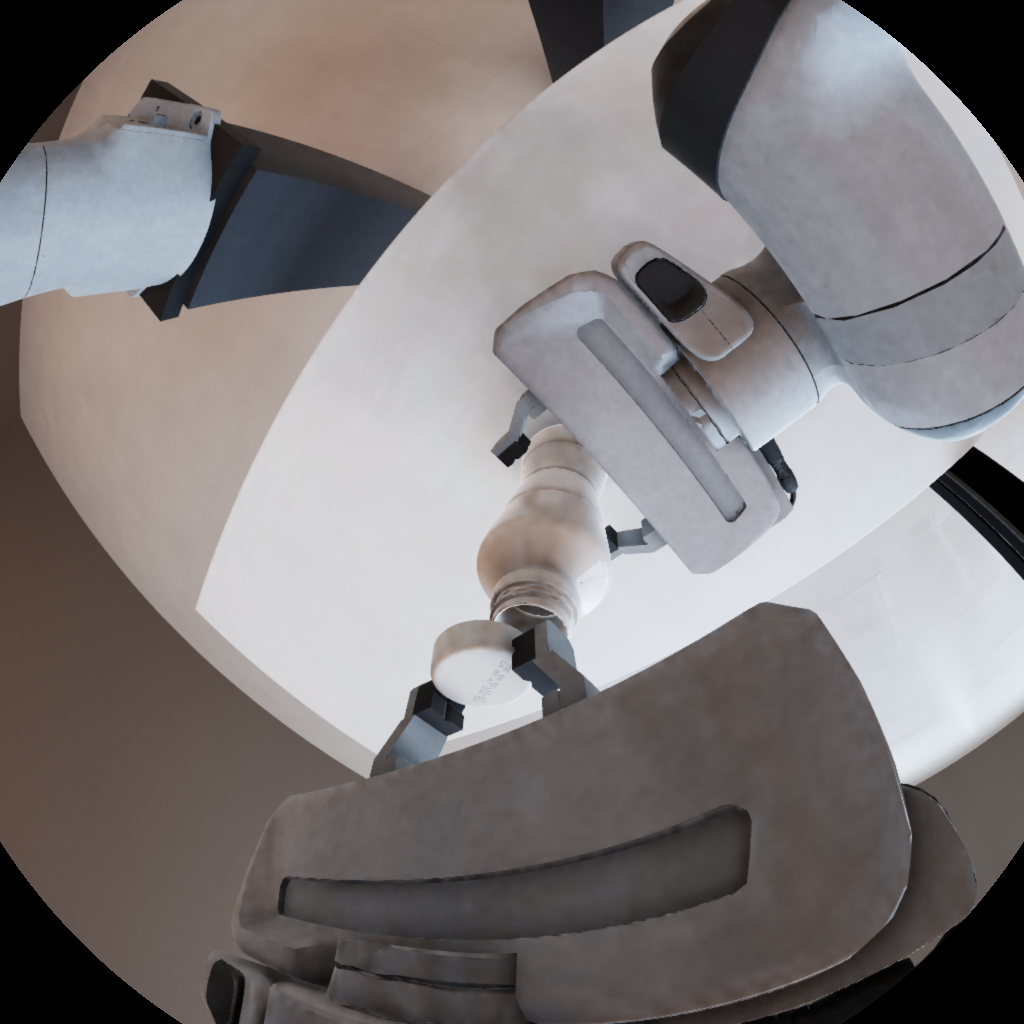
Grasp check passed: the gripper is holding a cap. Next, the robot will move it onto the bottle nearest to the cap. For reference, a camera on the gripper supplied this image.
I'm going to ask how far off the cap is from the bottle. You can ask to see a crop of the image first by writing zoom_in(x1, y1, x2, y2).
zoom_in(360, 450, 620, 710)
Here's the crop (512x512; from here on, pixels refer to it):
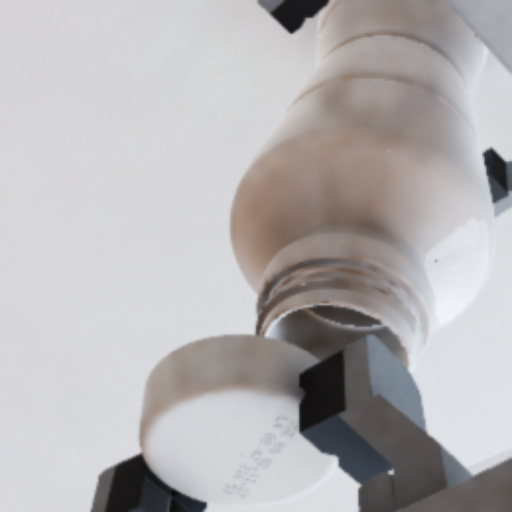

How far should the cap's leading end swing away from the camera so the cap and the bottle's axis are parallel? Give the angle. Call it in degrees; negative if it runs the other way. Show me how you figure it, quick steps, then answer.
Leading end at (242, 403)
10 mm back along its center line: (241, 442)
If it were straight, that would be at (229, 441)
The difference has a component of 1.9 px nearer to the camera
At about 3.04 px/mm, that's 1.9 / 3.04 = 0.6 mm
Its rear end leans asin(0.6 / 10) = 3° that way, so its leading end points further from the camera
Answer: -3

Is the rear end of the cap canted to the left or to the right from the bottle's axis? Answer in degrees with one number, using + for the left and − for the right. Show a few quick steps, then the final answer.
Leading end at (242, 403)
10 mm back along its center line: (241, 442)
If it were straight, that would be at (229, 441)
The difference has a component of 11.2 px to the right
At about 5.35 px/mm, that's 11.2 / 5.35 = 2.1 mm
Its rear end leans asin(2.1 / 10) = 12° that way, so its leading end points to the left
Answer: -12

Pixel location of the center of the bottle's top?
(335, 358)

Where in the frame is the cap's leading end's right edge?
(338, 413)

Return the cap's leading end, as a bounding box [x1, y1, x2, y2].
[143, 332, 340, 462]

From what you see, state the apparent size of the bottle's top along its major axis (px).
158 px

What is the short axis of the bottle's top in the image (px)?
106 px

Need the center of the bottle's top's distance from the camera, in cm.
17.6 cm

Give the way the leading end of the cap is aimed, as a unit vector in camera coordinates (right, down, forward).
[-0.03, -0.48, 0.88]

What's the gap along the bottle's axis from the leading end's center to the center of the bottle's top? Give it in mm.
18.0 mm

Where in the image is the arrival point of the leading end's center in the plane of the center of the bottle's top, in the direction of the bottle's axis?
(262, 339)

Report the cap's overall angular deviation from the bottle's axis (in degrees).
13°
